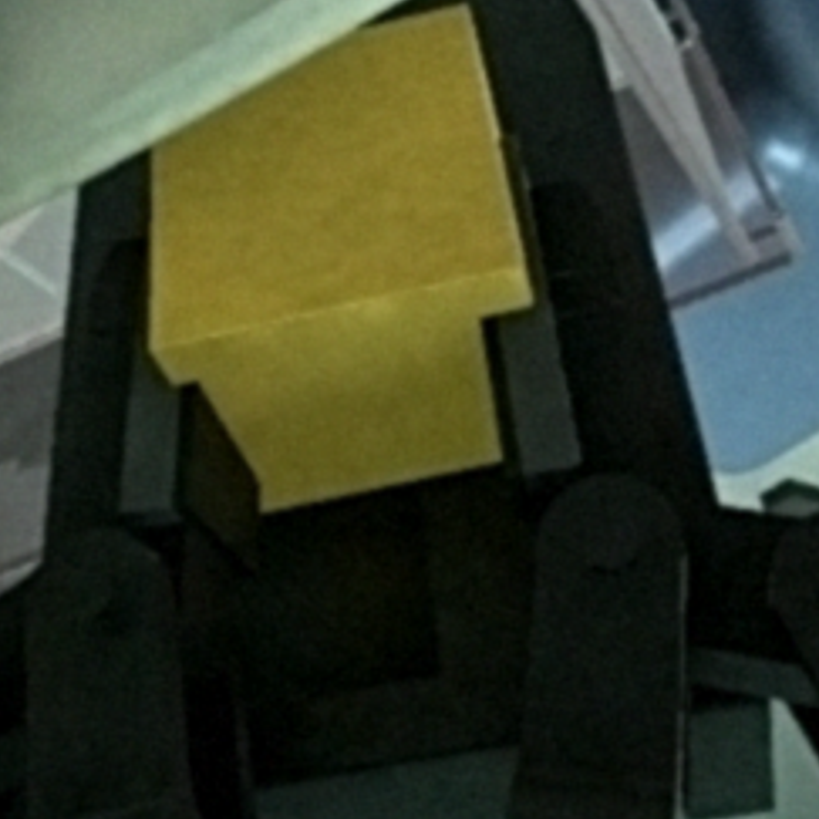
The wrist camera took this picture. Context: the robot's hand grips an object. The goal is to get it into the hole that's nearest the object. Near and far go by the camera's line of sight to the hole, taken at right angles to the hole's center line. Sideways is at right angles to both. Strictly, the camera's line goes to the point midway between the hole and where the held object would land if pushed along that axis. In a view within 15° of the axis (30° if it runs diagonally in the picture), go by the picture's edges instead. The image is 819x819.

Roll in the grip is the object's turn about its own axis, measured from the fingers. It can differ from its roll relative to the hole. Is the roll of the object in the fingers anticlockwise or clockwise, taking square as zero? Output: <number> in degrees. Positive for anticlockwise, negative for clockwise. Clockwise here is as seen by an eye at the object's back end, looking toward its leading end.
6
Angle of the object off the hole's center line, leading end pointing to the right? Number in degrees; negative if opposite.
0
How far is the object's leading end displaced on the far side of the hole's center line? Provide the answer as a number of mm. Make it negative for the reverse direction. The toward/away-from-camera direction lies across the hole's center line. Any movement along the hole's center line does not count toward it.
11.3
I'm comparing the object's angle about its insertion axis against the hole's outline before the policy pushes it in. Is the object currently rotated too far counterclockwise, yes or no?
Yes.
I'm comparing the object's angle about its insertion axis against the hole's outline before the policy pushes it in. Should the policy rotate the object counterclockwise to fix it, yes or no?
No.
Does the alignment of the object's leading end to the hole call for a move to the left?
yes
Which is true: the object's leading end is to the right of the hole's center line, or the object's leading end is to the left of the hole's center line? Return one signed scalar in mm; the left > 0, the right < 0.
-23.3
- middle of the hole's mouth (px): (261, 533)
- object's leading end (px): (395, 344)
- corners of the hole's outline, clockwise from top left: (111, 416), (408, 358), (440, 674), (90, 736)
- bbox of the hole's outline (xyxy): [90, 358, 440, 736]
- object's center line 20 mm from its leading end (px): (356, 249)
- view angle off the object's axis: 33°
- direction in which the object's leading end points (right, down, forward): [0.19, 0.65, 0.73]
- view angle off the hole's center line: 30°
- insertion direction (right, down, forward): [0.19, 0.66, 0.73]
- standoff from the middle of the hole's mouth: 2.5 mm
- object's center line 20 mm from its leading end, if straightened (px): (355, 248)
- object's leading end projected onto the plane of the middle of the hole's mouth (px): (399, 355)
